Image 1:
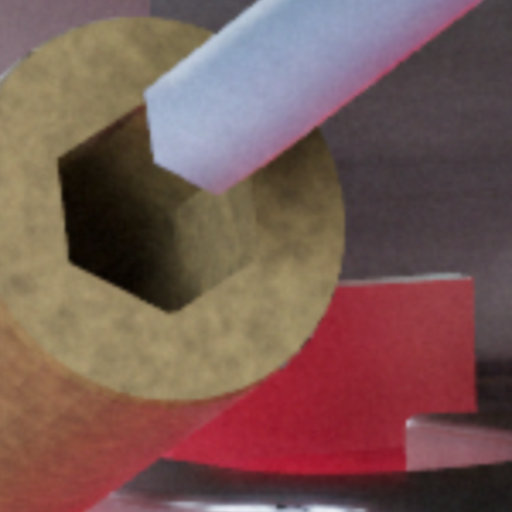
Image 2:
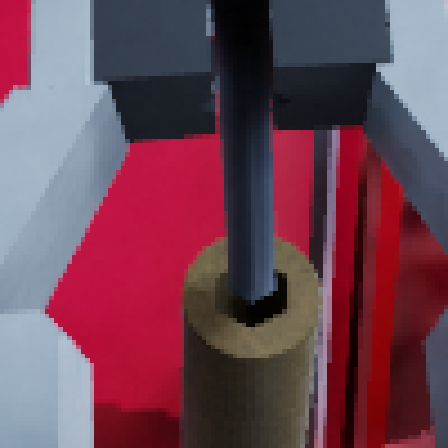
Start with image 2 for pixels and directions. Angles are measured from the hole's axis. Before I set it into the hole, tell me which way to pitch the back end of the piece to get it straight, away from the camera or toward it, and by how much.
Away from the camera by 2°

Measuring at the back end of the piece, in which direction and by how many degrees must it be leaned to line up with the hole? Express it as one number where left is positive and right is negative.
-3°

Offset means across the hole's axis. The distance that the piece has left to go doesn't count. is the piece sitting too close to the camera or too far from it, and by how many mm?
too close to the camera, 1.9 mm
